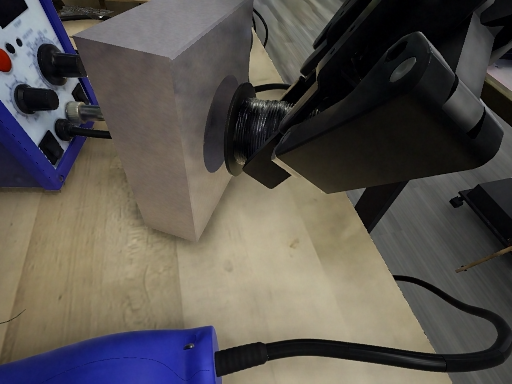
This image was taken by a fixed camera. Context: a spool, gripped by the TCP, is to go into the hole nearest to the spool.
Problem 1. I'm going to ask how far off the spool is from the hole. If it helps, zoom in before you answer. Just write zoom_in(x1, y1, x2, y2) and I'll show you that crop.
zoom_in(130, 10, 330, 210)
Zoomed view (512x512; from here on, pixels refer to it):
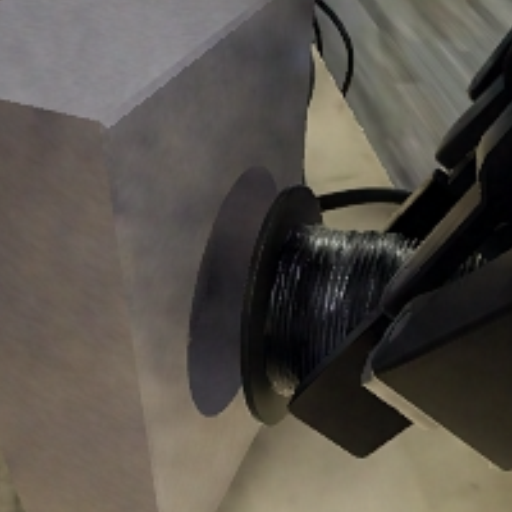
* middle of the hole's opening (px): [239, 297]
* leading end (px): [284, 309]
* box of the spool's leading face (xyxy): [238, 183, 318, 425]
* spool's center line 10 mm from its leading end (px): [325, 315]
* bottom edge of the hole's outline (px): [213, 417]
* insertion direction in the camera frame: [-0.95, -0.27, 0.13]
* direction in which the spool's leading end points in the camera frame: [-0.96, -0.20, 0.21]
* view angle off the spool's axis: 72°
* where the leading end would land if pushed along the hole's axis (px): [239, 298]
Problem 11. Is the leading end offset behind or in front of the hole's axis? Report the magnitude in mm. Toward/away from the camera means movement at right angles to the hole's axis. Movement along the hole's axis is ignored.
0 mm
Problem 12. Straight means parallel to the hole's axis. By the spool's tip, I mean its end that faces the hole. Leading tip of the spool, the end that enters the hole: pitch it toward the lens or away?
Toward the lens
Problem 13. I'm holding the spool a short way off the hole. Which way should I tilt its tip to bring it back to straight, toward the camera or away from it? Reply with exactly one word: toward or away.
toward
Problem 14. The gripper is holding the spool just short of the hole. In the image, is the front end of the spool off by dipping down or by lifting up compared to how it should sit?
down
